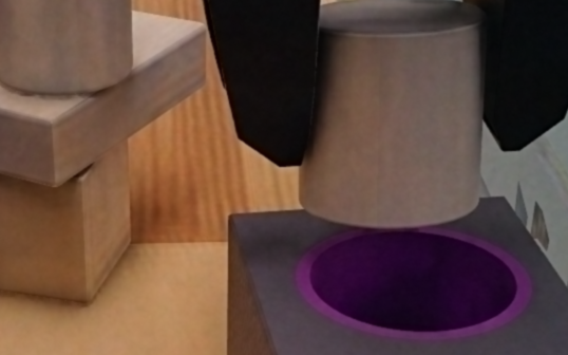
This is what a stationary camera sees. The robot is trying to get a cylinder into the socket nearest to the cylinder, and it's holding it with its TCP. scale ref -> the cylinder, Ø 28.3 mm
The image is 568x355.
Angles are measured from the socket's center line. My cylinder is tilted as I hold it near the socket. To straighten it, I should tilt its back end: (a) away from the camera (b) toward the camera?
b

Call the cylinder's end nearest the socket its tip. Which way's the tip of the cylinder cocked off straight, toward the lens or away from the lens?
Toward

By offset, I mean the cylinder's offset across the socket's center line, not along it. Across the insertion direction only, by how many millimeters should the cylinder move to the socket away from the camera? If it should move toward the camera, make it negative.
-5.7 mm

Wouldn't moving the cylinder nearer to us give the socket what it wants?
Yes

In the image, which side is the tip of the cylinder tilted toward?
Right

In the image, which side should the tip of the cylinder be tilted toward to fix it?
Left

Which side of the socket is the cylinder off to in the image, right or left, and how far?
Left, 4.7 mm

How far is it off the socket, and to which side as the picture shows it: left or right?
4.7 mm to the left
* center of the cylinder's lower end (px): [387, 201]
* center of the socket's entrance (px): [411, 278]
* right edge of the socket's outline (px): [517, 285]
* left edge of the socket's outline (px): [309, 271]
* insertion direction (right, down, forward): [0.05, 0.87, 0.50]
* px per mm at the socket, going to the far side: 3.0
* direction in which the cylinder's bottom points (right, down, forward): [0.06, 0.93, 0.36]
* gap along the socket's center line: 0.0108 m
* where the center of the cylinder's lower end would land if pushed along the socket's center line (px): [383, 259]
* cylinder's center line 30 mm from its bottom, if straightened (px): [399, 23]
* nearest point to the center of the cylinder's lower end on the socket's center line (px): [416, 219]
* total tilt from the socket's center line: 8°
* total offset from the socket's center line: 0.0074 m
